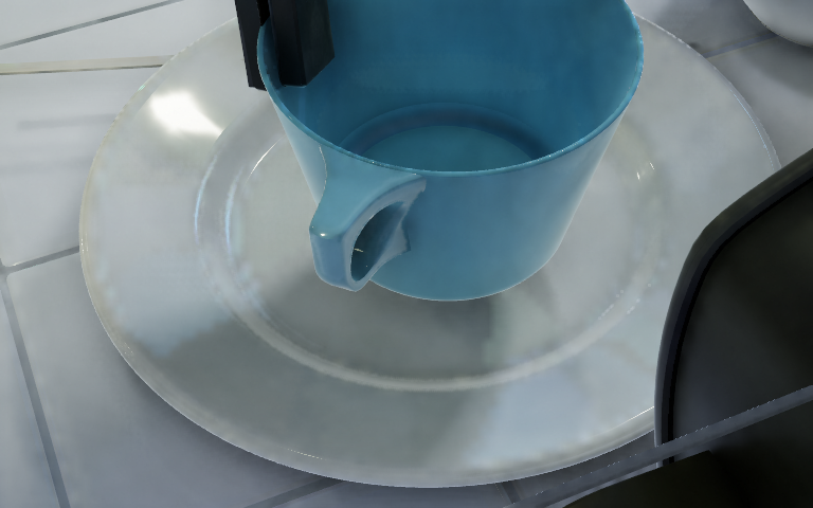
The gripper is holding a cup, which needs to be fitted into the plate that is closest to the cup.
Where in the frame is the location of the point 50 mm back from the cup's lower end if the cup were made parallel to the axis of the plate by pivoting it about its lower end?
(443, 79)
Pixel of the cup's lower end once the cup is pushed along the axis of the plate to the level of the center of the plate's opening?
(445, 222)
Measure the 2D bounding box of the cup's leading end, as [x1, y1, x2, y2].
[326, 130, 565, 303]
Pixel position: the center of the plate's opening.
(430, 178)
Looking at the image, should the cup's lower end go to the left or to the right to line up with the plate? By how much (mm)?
left, 4 mm
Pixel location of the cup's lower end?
(445, 211)
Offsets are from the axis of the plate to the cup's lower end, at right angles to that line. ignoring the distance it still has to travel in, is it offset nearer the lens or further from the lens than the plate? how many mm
nearer the lens, 18 mm
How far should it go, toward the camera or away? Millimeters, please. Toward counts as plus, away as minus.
-18 mm
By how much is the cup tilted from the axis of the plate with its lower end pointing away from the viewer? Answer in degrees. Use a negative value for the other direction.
1
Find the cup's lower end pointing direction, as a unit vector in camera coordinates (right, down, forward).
[0.01, 0.66, 0.75]
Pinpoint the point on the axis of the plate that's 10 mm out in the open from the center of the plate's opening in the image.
(430, 154)
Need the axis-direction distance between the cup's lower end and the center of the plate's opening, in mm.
5 mm
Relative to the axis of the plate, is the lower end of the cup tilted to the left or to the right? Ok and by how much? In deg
left, 1 deg
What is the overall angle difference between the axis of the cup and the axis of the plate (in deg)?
2 deg
